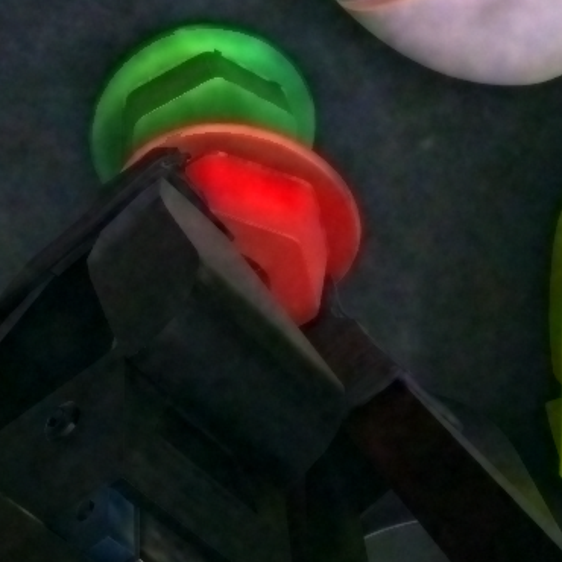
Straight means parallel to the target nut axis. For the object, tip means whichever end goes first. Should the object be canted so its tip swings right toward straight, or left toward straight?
Left
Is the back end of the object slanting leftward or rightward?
It slants leftward.
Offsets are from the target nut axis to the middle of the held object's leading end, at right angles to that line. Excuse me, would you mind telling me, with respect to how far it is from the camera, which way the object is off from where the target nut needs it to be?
Too far from the camera
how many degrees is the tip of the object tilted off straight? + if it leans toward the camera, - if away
+11°
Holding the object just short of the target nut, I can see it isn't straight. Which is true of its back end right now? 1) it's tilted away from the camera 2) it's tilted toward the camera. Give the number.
1
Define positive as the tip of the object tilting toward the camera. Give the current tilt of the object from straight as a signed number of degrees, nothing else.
11
